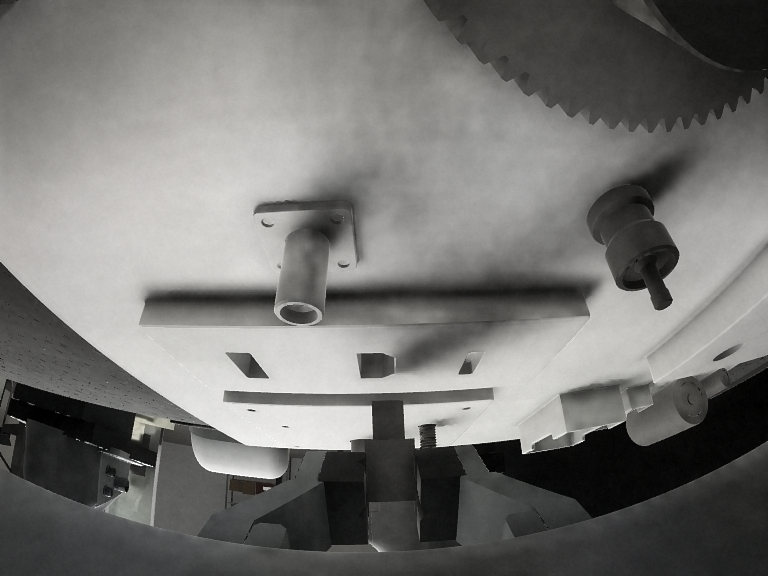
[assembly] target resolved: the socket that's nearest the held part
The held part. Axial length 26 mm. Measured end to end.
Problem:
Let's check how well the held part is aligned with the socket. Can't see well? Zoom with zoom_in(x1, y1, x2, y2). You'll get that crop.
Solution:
zoom_in(270, 310, 480, 520)
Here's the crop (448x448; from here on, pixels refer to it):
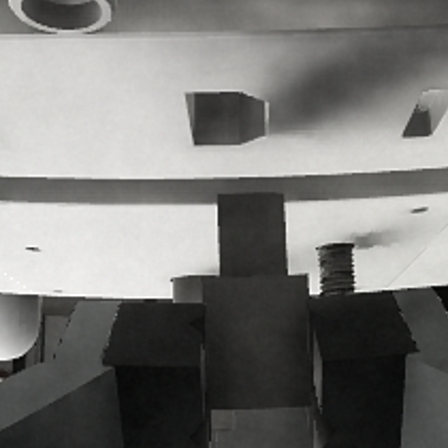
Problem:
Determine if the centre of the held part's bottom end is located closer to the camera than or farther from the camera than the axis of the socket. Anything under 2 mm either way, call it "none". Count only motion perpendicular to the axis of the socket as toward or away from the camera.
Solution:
Farther
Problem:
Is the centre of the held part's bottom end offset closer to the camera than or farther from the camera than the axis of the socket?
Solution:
Farther
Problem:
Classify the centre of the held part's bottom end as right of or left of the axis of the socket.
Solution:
Right
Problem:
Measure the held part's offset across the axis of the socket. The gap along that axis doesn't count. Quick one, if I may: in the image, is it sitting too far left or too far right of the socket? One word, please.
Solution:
right
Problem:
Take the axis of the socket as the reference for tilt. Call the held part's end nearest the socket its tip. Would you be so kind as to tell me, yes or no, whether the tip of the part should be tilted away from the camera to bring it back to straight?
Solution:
Yes
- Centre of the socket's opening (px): [227, 121]
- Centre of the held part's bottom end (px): [250, 200]
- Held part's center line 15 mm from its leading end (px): [254, 314]
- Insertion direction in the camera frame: [-0.03, -0.83, 0.56]
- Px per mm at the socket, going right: 7.6
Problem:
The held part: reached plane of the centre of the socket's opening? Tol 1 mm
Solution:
No
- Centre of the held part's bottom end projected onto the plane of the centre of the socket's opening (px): [248, 130]
